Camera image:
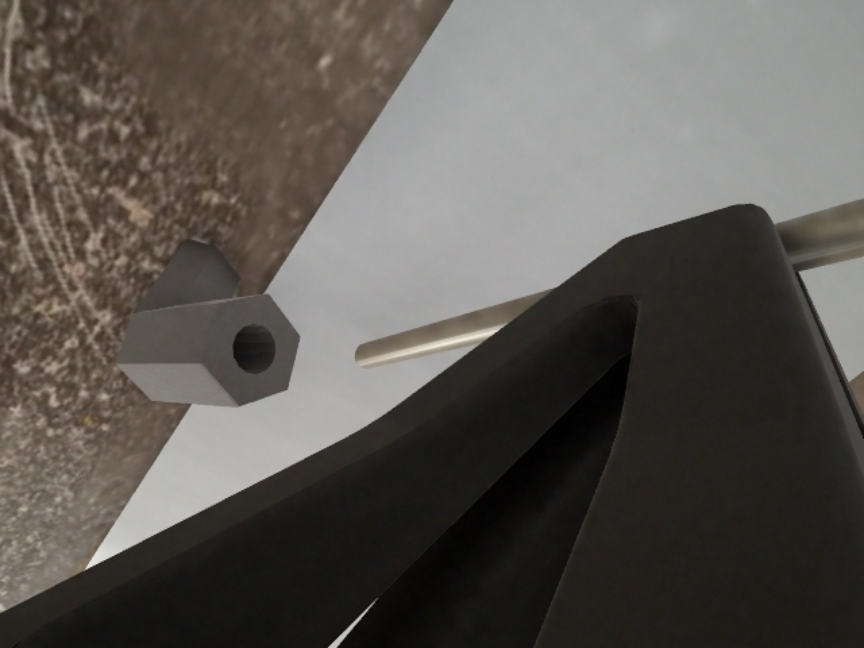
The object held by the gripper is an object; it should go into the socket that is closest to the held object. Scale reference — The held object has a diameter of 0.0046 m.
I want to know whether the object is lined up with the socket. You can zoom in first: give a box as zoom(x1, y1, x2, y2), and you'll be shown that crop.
zoom(180, 220, 520, 560)
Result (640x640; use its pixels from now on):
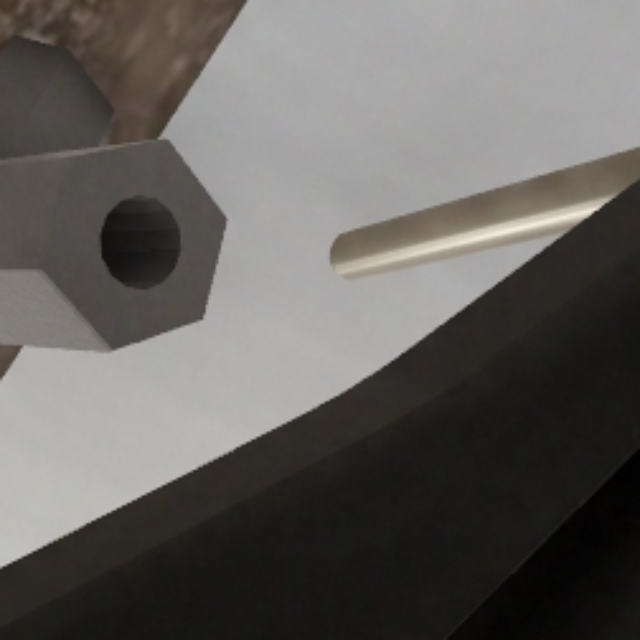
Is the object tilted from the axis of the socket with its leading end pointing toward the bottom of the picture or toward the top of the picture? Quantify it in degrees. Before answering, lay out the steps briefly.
Leading end at (345, 257)
30 mm back along its center line: (574, 198)
If it were straight, that would be at (626, 254)
The difference has a component of 56.2 px toward the top of the picture
At about 13.61 px/mm, that's 56.2 / 13.61 = 4.1 mm
Its back end leans asin(4.1 / 30) = 8° that way, so its leading end points toward the bottom of the picture
Final answer: down, 8 deg
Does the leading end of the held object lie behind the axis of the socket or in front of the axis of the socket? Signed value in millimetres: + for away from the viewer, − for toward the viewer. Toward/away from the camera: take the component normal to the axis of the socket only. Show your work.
Leading end at (345, 257), socket at (141, 242)
Gap along the axis ≈ 26.6 mm
Pushed straight in, it lands at (171, 259)
Its miss has a component of 29.5 px away from the viewer
Scale that way ≈ 8.05 px/mm
Offset = 29.5 / 8.05 = 3.7 mm
Final answer: +3.7
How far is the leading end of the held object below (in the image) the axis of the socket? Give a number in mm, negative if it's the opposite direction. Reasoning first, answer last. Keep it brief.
Leading end at (345, 257), socket at (141, 242)
Gap along the axis ≈ 26.6 mm
Pushed straight in, it lands at (171, 259)
Its miss has a component of 18.0 px toward the bottom of the picture
Scale that way ≈ 9.45 px/mm
Offset = 18.0 / 9.45 = 1.9 mm
Final answer: +1.9
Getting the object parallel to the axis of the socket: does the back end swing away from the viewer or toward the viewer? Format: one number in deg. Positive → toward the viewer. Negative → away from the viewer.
-11
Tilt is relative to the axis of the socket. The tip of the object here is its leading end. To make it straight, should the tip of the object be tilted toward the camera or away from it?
The tip should be tilted 11° toward the camera.
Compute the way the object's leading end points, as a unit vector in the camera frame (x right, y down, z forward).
[-0.64, 0.18, 0.75]
